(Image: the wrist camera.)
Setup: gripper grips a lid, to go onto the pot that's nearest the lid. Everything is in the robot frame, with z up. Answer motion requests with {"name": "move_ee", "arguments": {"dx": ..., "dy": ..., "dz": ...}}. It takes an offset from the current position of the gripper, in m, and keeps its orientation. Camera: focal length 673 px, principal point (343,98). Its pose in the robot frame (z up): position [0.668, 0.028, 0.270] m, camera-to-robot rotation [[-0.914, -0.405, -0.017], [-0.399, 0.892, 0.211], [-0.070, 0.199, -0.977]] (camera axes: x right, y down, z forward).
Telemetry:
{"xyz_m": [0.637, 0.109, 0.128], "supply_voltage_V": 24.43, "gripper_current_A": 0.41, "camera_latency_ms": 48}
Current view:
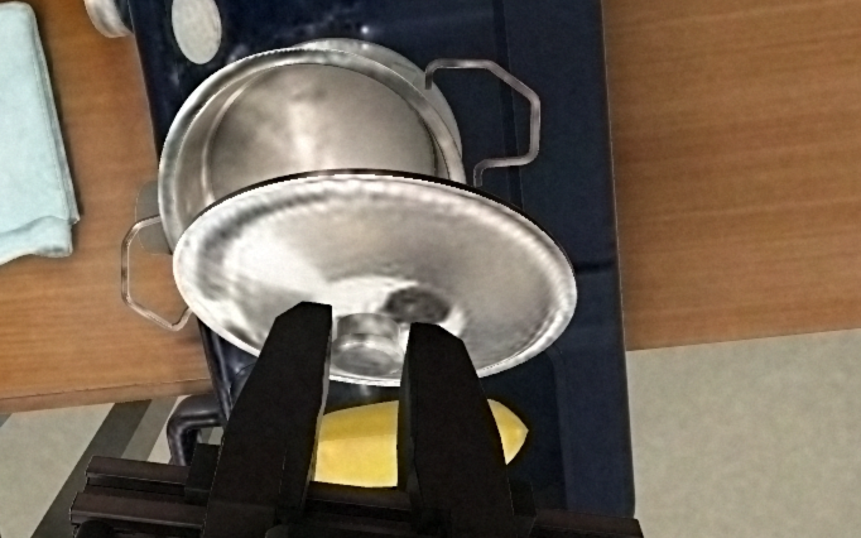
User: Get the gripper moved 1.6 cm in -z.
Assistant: {"name": "move_ee", "arguments": {"dx": 0.000, "dy": 0.000, "dz": -0.016}}
